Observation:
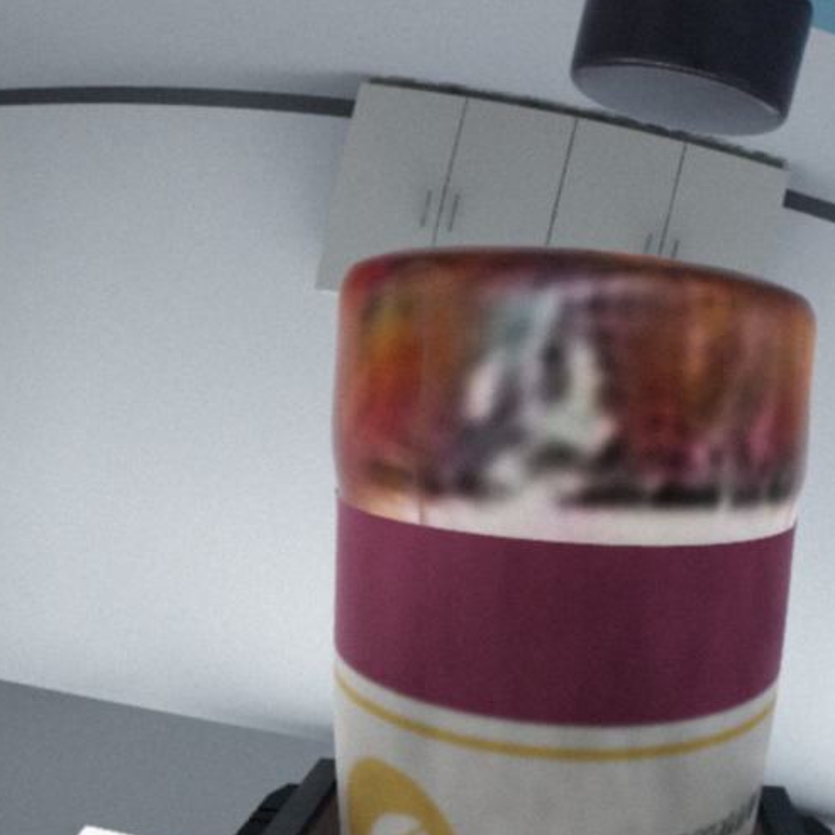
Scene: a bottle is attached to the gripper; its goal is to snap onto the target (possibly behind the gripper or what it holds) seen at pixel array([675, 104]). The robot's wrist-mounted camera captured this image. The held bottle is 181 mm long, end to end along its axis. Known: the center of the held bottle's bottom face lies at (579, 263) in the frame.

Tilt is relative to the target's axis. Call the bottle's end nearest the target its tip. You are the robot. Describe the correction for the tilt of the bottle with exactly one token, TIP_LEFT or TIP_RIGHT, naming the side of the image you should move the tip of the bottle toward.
TIP_RIGHT

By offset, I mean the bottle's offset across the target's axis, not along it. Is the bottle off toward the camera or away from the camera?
toward the camera

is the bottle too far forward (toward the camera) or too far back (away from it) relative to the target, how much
too far forward, 1.8 mm

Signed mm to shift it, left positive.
-7.5 mm

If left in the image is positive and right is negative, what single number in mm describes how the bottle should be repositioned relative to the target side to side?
-7.5 mm

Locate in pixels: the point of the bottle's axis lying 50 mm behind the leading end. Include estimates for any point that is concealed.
(555, 617)

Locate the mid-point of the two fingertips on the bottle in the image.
(548, 827)

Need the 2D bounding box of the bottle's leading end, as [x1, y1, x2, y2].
[355, 238, 797, 287]

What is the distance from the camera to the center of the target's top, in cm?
13.3 cm

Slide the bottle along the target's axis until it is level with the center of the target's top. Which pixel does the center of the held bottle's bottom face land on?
(621, 88)
